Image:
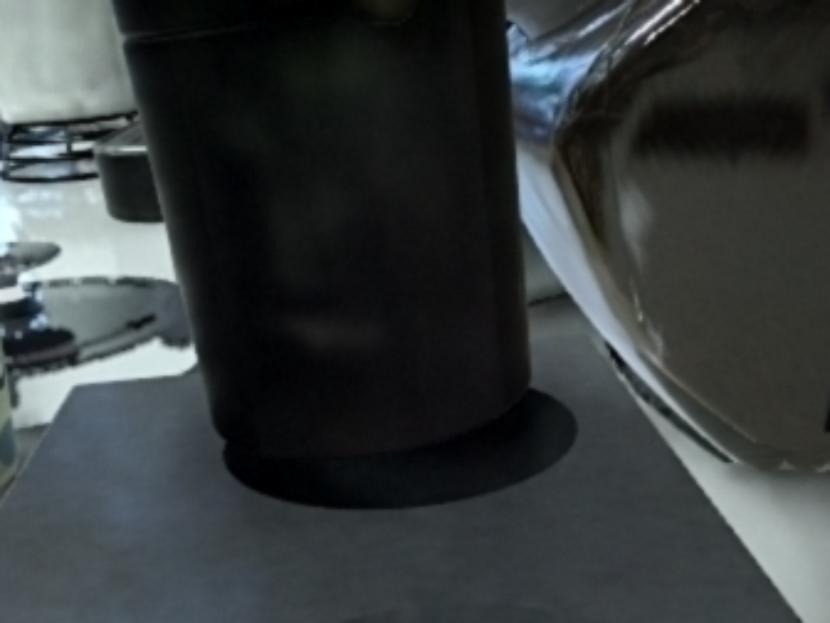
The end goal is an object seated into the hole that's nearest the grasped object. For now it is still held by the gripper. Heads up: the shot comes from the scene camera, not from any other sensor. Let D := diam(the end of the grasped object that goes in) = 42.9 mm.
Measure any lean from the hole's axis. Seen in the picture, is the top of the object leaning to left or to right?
left
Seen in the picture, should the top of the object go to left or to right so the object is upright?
right
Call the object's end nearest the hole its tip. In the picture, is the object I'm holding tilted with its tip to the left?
No
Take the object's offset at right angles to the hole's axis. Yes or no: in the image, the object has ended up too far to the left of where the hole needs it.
Yes
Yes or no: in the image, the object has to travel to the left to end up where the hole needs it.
No
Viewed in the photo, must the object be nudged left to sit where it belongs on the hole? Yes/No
No
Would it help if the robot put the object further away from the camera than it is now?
No
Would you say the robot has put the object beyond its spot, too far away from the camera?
Yes
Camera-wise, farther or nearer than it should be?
Farther
